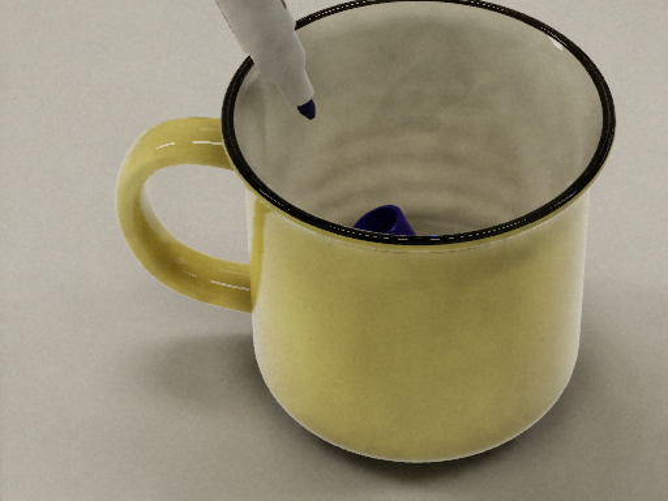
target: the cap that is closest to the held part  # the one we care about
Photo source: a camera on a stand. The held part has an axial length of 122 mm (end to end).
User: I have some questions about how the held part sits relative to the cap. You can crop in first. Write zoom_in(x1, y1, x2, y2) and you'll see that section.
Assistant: zoom_in(220, 20, 530, 330)
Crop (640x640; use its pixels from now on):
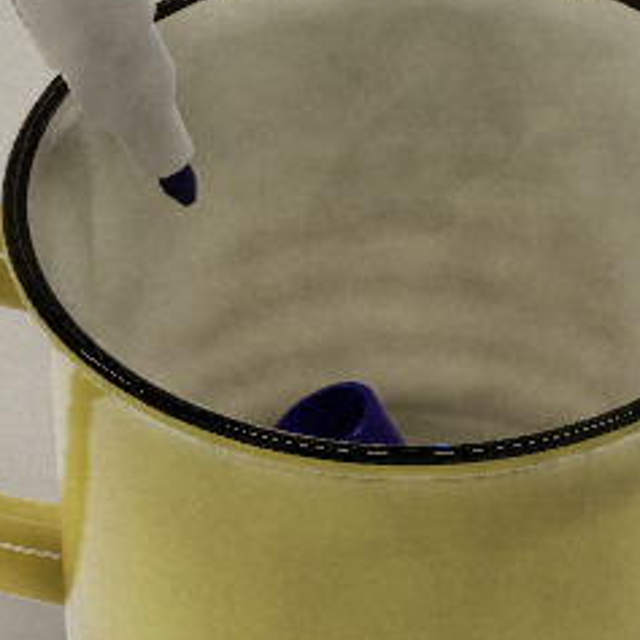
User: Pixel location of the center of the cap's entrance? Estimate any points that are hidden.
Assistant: x=320, y=422
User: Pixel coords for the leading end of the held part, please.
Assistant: x=190, y=203
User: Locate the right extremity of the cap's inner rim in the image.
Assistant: x=363, y=394
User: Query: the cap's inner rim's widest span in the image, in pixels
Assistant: 104
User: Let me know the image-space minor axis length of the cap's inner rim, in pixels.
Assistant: 52
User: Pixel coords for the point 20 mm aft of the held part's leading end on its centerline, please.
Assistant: x=125, y=82
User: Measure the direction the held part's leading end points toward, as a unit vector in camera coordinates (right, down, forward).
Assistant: [0.38, 0.68, 0.62]
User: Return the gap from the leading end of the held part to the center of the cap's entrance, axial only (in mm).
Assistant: 34.6
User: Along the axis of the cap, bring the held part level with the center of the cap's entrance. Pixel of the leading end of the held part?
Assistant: x=325, y=406
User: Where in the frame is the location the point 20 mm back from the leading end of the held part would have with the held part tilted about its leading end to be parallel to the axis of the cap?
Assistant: x=108, y=79
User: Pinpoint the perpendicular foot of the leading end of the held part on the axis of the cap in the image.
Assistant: x=184, y=219
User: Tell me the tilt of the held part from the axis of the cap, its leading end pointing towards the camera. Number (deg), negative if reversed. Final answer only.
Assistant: -8.4
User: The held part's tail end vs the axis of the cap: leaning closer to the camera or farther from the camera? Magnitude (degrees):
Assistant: 8.4° closer
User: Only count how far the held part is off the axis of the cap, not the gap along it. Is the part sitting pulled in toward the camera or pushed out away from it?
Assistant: Pushed out away from the camera, 2.8 mm.
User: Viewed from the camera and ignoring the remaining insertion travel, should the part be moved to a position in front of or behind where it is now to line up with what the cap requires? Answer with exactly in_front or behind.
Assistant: in_front
